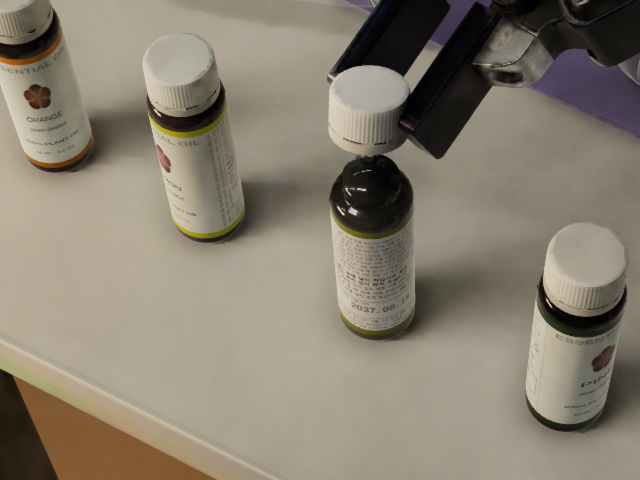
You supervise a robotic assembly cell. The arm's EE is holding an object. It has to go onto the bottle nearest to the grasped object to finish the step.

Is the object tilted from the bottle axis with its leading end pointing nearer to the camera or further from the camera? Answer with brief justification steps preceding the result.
If it were straight, the object would be seen about 39° from end-on
It's seen about 51° from end-on
Its top leans 51 - 39 = 12° further from the camera, so its leading end points nearer to the camera
So: nearer
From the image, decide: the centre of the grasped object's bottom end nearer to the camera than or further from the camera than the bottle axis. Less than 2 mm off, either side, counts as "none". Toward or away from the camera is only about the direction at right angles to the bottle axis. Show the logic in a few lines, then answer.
Leading end at (368, 129), bottle at (370, 176)
Gap along the axis ≈ 20.9 mm
Pushed straight on, it lands at (371, 177)
Its miss has a component of 1.3 px nearer to the camera
Scale that way ≈ 2.92 px/mm
Offset = 1.3 / 2.92 = 0.4 mm
So: none
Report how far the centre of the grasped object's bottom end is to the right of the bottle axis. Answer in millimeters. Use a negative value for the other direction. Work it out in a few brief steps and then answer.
Leading end at (368, 129), bottle at (370, 176)
Gap along the axis ≈ 20.9 mm
Pushed straight on, it lands at (371, 177)
Its miss has a component of 0.1 px to the right
Scale that way ≈ 3.64 px/mm
Offset = 0.1 / 3.64 = 0.0 mm
So: 0.0
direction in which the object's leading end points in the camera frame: [0.00, 0.73, 0.69]
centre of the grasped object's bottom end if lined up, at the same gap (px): (368, 128)
